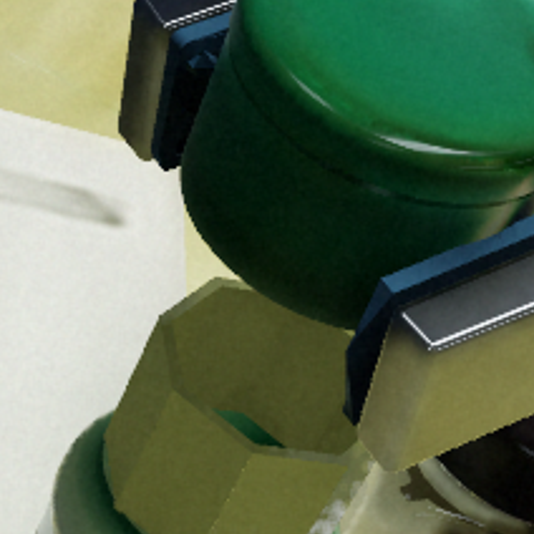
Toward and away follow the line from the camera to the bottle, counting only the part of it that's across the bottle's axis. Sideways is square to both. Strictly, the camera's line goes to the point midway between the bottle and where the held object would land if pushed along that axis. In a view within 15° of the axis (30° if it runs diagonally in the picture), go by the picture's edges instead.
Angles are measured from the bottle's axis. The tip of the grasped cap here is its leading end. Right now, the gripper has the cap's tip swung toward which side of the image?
Right
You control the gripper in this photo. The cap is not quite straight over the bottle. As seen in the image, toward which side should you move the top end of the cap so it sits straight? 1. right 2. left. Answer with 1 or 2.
1
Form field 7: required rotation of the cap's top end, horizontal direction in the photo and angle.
Right, 2°
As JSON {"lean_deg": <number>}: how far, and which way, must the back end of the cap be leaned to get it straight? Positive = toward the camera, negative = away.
{"lean_deg": -3}
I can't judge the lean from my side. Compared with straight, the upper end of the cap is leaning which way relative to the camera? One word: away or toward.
toward
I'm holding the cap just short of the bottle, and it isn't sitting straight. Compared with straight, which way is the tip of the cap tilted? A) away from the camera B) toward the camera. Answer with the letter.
A
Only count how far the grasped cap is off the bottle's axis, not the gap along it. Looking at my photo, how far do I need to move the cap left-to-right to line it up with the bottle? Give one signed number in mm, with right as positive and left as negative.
+2.0 mm
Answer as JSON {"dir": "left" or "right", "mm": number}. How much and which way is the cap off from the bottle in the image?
{"dir": "left", "mm": 2.0}
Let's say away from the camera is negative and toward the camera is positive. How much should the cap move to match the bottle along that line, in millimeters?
-3.2 mm
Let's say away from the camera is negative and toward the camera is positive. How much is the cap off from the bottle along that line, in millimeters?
+3.2 mm
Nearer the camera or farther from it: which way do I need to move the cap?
Farther from it.
